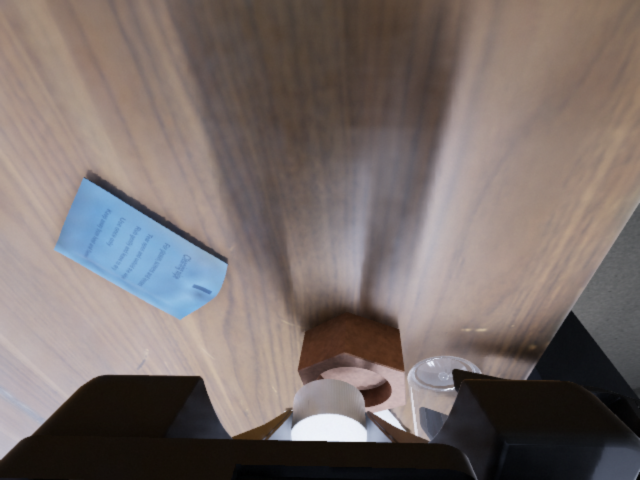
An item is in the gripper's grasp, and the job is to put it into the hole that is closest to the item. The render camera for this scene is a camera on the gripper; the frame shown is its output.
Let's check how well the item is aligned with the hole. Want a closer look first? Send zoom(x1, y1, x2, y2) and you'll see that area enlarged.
zoom(230, 250, 460, 480)
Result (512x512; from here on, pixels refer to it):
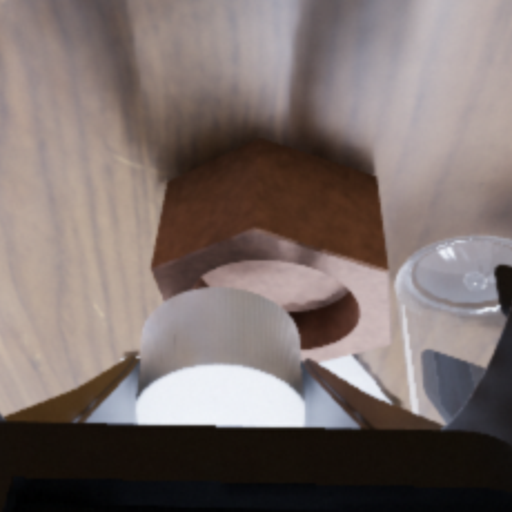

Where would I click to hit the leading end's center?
(220, 341)

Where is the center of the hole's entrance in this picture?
(273, 308)

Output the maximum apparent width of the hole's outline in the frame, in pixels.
170 px

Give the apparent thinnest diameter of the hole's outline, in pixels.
89 px

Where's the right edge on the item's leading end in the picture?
(299, 343)

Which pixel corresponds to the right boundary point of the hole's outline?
(359, 318)

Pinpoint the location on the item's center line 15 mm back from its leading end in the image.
(220, 407)

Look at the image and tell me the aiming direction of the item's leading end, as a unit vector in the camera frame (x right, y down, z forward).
[0.03, -0.43, 0.90]

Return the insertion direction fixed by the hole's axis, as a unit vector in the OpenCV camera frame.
[0.12, -0.57, 0.81]

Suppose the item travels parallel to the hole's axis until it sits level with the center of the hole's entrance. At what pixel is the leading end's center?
(224, 291)

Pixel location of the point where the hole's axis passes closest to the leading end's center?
(272, 359)

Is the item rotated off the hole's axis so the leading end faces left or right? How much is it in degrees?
Left, 5.6°

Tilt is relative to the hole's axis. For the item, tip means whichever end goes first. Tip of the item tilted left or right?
Left

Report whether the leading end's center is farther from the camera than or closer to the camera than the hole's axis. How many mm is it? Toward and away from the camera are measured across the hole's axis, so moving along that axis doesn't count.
Closer, 5.6 mm

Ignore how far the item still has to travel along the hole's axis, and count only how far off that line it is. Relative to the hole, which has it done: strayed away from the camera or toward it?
toward

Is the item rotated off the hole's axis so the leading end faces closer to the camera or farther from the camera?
Farther

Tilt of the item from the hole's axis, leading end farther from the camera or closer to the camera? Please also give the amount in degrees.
Farther, 9.8°
